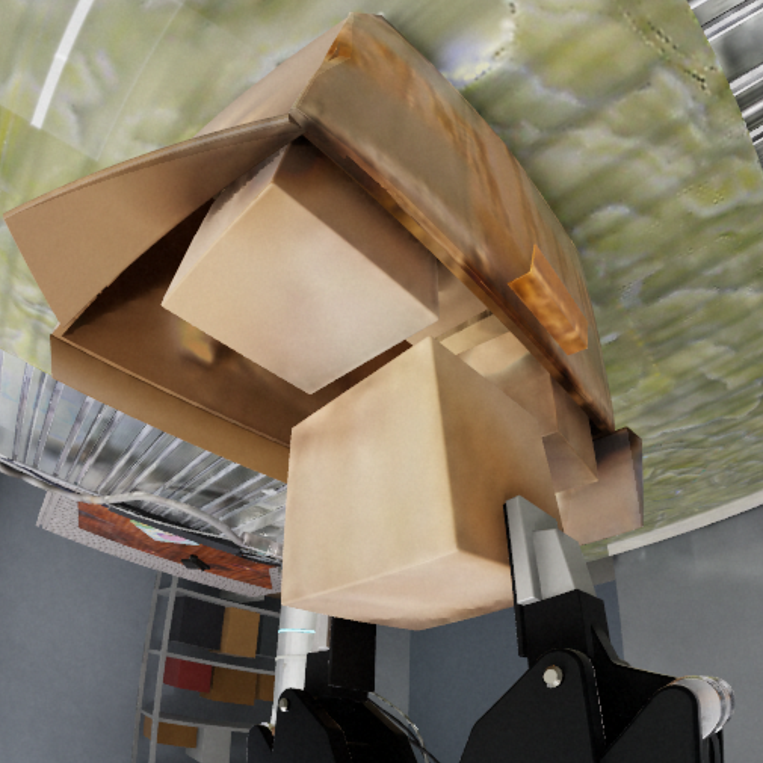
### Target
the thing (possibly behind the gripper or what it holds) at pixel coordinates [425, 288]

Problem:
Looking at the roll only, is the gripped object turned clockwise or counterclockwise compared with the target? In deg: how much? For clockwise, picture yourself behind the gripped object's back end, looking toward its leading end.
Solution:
1 degree counterclockwise
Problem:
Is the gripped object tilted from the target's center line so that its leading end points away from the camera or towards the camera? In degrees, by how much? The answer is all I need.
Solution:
4 degrees away
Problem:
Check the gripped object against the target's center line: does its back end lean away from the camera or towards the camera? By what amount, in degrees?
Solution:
4 degrees towards
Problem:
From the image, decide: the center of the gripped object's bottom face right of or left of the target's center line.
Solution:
Left
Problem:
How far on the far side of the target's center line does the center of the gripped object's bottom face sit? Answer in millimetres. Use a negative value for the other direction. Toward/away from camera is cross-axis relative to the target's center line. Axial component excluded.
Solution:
-7
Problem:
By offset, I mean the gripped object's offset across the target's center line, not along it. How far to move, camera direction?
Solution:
7 mm away from the camera.
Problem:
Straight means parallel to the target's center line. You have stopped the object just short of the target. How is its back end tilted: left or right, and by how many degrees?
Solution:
Right, 4°
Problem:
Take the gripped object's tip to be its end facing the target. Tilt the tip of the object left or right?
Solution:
Right
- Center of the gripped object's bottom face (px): (416, 423)
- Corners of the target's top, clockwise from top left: (331, 285), (437, 210), (517, 294), (416, 349)
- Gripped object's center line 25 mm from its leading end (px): (422, 494)
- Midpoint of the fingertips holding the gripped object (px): (430, 537)
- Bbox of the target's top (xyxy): [331, 210, 517, 349]
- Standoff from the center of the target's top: 70 mm
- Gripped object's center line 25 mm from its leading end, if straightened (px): (415, 497)
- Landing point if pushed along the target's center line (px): (417, 275)
